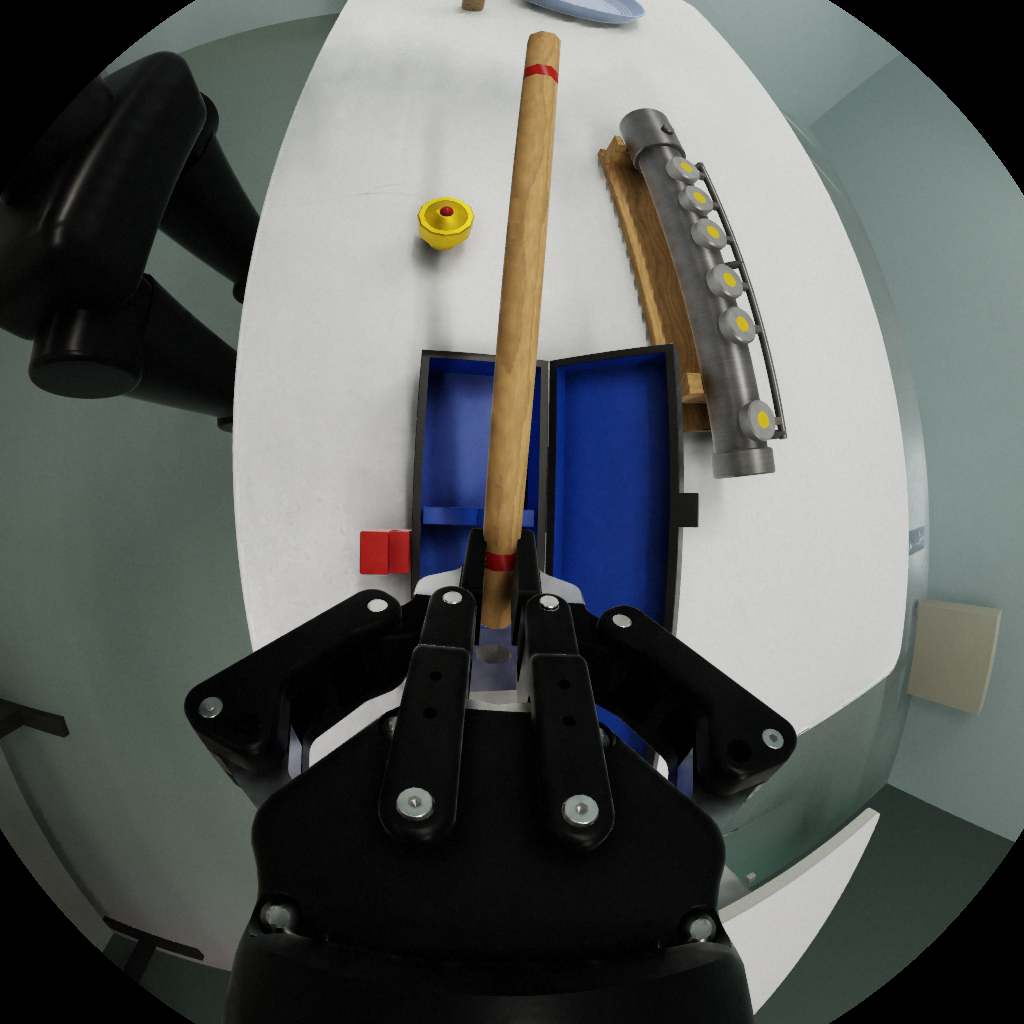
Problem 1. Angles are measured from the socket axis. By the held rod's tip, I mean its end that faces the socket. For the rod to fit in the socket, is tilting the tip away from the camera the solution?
No
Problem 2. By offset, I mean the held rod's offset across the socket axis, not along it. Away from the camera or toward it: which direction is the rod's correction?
Toward the camera.
